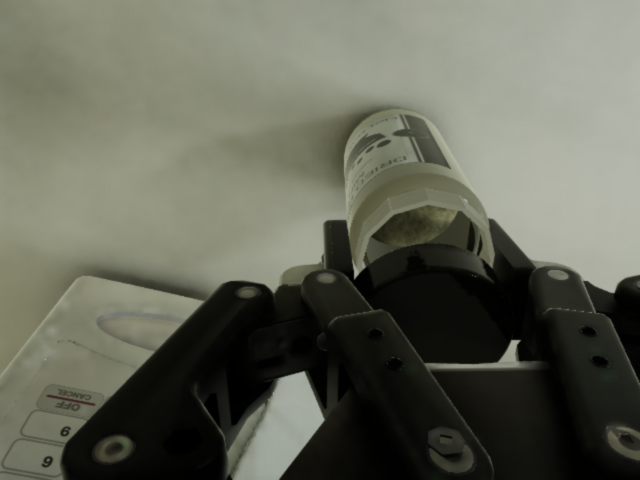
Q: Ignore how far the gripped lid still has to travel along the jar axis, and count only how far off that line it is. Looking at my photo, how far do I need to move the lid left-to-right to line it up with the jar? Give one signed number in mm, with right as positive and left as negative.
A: +4 mm

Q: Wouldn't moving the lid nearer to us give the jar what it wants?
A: Yes

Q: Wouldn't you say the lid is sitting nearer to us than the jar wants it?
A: No

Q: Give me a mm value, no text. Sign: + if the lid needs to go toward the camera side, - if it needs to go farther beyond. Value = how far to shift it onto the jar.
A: 10

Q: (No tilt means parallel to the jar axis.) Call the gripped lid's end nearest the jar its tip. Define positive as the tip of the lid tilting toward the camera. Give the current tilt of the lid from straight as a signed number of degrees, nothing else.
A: 4

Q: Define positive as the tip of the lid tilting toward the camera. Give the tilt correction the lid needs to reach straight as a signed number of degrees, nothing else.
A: -4

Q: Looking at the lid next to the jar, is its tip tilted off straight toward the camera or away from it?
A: Its tip is tilted off toward the camera.
